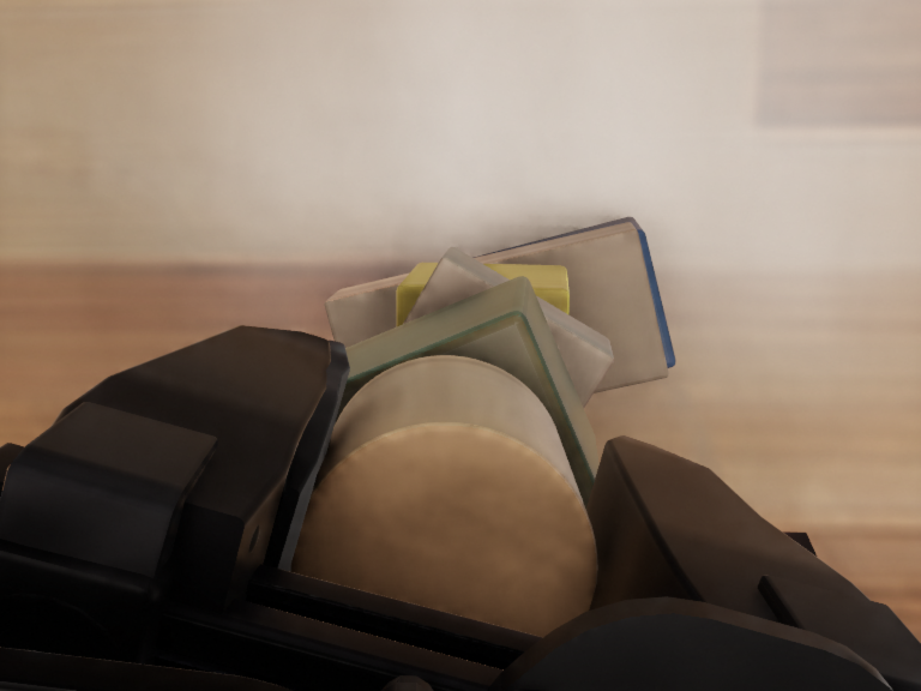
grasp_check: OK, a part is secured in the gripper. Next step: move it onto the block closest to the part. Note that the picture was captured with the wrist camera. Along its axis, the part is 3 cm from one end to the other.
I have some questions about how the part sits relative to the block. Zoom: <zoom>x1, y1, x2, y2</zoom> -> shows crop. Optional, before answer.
<zoom>180, 170, 660, 650</zoom>
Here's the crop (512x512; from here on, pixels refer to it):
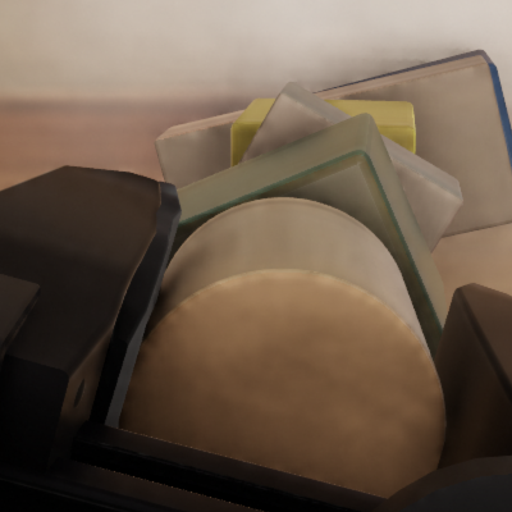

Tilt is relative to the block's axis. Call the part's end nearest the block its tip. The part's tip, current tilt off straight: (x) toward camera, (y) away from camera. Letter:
y

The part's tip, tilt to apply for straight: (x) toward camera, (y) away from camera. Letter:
x

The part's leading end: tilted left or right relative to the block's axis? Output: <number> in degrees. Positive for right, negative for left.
-5

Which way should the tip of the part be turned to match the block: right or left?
Right

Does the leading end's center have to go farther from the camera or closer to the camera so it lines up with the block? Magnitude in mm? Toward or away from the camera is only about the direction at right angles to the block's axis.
0 mm

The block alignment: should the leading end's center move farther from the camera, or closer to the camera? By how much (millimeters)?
0 mm
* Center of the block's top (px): x=287, y=309
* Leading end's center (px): x=282, y=320
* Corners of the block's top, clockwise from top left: x=116, y=249, x=364, y=147, x=458, y=368, x=214, y=459
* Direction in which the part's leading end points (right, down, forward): [-0.01, -0.19, 0.98]
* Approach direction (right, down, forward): [0.08, -0.21, 0.98]
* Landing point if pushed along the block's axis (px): x=285, y=312
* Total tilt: 5 degrees
